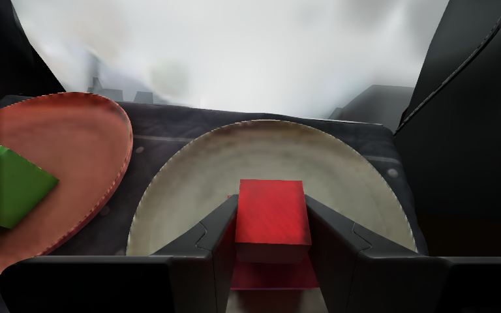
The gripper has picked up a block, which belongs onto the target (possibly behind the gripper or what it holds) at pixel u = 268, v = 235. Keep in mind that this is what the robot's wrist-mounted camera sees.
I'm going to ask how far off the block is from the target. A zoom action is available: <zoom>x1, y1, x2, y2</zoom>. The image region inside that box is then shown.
<zoom>190, 143, 360, 313</zoom>
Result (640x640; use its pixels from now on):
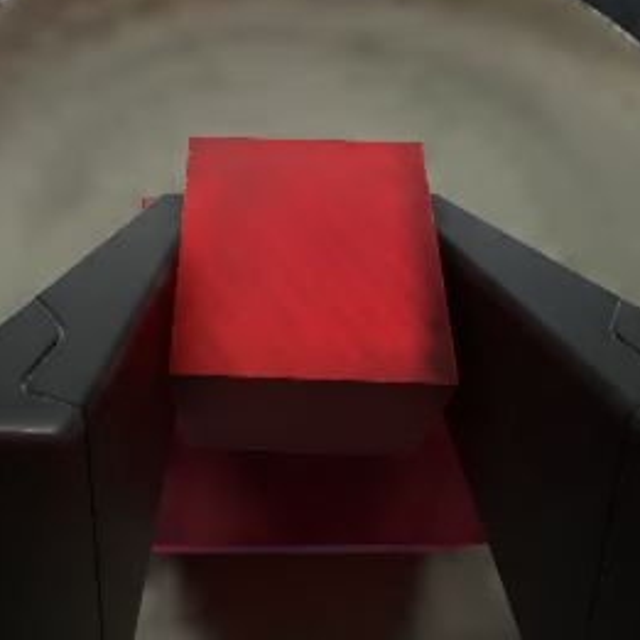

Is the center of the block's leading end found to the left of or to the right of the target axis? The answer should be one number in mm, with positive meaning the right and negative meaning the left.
-0.4

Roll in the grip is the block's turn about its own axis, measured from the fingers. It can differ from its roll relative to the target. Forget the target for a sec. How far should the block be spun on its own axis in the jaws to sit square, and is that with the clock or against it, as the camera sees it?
2 degrees against the clock

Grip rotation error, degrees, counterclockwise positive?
-2°

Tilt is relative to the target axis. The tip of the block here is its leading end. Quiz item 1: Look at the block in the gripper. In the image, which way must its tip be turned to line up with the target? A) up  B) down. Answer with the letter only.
A

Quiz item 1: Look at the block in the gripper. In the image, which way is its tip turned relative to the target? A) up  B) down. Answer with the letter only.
B

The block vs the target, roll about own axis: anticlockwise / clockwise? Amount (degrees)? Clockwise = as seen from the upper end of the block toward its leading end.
2° clockwise

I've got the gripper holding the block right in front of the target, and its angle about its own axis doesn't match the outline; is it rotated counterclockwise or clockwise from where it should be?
It's rotated 2° clockwise from where it should be.
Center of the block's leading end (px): [295, 341]
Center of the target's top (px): [296, 347]
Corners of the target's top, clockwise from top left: [141, 193], [436, 188], [497, 545], [118, 547]
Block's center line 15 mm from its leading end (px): [301, 298]
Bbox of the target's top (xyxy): [118, 188, 497, 547]
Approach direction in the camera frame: [0.03, 0.56, 0.83]
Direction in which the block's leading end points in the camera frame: [0.01, 0.66, 0.75]

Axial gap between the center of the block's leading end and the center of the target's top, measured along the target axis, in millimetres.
Unclear from nearly end-on: roughly 1 to 14 mm. A side view would help.
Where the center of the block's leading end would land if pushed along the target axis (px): [293, 349]
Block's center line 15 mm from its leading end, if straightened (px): [299, 313]
